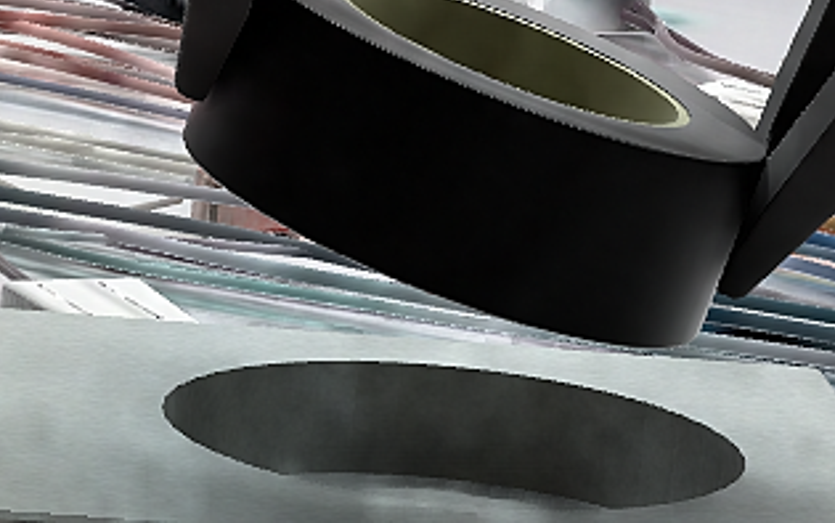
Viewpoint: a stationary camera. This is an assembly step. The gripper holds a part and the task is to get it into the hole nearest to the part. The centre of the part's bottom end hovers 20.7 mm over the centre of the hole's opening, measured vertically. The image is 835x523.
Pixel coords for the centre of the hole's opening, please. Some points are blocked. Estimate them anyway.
(453,432)

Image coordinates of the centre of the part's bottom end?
(438,235)

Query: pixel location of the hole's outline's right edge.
(746,462)

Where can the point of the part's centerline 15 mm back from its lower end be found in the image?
(490,102)

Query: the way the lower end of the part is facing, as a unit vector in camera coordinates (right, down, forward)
[-0.35, 0.92, 0.17]

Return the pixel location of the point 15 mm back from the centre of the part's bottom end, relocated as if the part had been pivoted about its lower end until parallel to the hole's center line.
(453,93)

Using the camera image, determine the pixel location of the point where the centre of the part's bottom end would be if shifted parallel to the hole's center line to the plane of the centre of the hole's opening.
(419,429)

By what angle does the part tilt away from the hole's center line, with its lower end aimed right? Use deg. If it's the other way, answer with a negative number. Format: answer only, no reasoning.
-15.4

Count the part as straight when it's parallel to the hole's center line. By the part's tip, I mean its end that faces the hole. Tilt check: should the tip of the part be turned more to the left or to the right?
right
